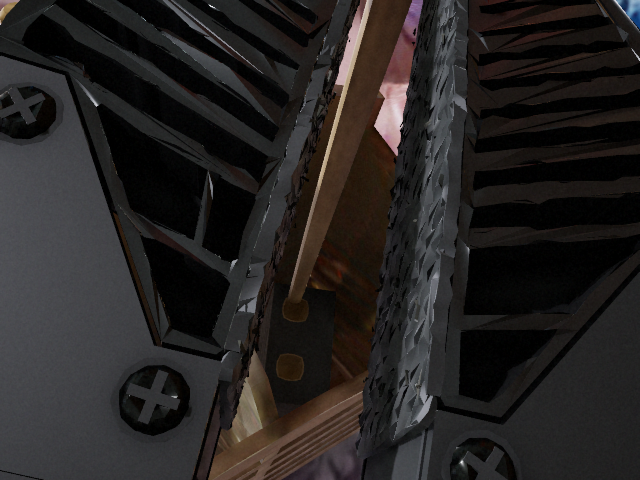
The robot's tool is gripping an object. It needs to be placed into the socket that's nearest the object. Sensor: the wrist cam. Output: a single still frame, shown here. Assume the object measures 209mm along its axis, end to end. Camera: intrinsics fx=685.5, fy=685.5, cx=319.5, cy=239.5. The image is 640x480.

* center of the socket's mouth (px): (295, 309)
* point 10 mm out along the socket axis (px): (299, 299)
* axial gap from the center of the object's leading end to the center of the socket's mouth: 0.34 cm
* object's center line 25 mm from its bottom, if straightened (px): (306, 268)
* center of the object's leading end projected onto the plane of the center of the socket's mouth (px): (293, 300)
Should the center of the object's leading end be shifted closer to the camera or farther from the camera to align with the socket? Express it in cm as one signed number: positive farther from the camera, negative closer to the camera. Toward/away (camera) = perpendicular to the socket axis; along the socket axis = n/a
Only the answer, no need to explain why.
-0.30
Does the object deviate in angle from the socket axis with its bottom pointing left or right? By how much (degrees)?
1 deg right
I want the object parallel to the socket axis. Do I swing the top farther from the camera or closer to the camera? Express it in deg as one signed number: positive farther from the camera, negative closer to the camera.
10
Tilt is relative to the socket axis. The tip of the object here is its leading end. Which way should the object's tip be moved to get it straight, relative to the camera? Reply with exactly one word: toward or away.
toward
